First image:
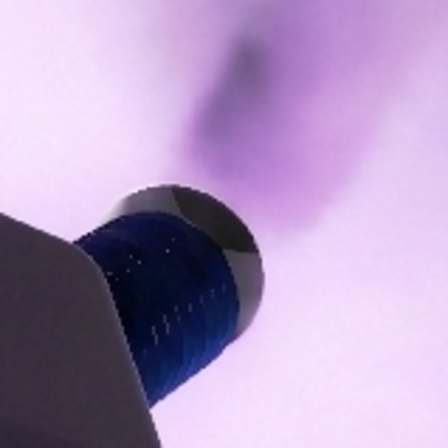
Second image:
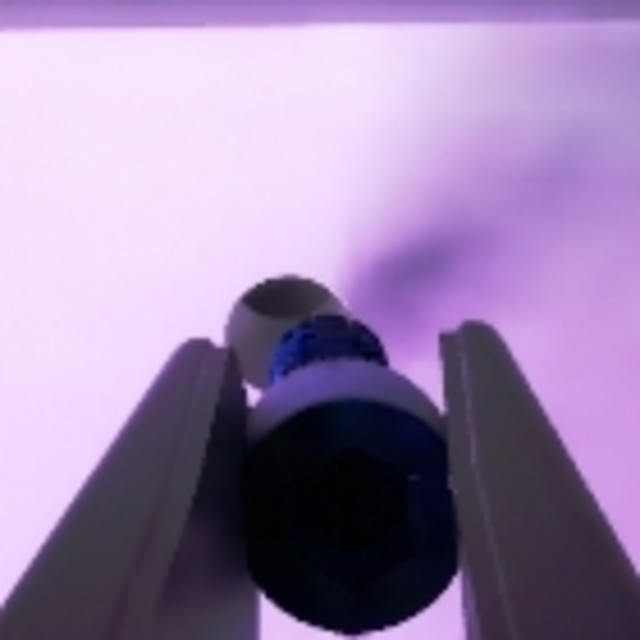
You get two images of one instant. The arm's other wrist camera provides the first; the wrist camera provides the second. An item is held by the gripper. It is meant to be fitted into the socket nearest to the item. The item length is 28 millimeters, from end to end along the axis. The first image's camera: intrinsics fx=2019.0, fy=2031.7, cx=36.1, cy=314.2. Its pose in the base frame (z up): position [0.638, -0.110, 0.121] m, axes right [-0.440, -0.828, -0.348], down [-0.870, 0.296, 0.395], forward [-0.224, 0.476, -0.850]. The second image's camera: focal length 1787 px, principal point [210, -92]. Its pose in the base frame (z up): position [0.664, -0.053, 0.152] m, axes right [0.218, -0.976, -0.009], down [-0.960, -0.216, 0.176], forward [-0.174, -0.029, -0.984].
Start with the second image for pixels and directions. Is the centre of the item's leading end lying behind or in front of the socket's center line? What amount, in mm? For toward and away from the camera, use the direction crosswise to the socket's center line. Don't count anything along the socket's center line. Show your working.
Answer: The second image: leading end at [329, 371], socket at [289, 337]
The first image: leading end at [160, 292], socket at [174, 272]
Let g be the gap along the axis, d the offset away from the second image's camera, and s the offset to the right in the second image
s ≈ 2.5 mm
In the second image it looks 2.4 mm out along the axis: 0.4 g + 0.92 d - 0.02 s = 2.4
In the first image it looks 0.0 mm across the axis (right is positive): 0.98 d + 0.19 s = 0.0
Solving: g = 7.2 mm, d = -0.5 mm
=> in front, 0.5 mm

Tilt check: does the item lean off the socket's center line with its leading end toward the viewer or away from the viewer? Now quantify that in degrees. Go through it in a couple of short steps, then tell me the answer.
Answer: Leading end at [329, 371]
20 mm back along its center line: [344, 468]
If it were straight, that would be at [349, 526]
The difference has a component of 55.6 px toward the viewer
At about 16.67 px/mm, that's 55.6 / 16.67 = 3.3 mm
Its tail end leans asin(3.3 / 20) = 9° that way, so its leading end points away from the viewer
=> away, 9 degrees
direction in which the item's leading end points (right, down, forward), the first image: [0.46, -0.27, 0.85]
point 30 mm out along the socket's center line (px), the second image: [308, 565]
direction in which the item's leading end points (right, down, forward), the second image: [0.02, -0.01, 1.00]
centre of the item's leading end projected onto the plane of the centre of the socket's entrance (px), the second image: [323, 328]
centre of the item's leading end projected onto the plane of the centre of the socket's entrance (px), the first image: [202, 236]

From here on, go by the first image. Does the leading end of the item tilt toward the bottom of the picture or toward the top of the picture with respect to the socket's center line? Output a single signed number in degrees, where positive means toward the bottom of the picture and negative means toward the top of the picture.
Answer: 7

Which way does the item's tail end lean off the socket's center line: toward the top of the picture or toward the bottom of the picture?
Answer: up
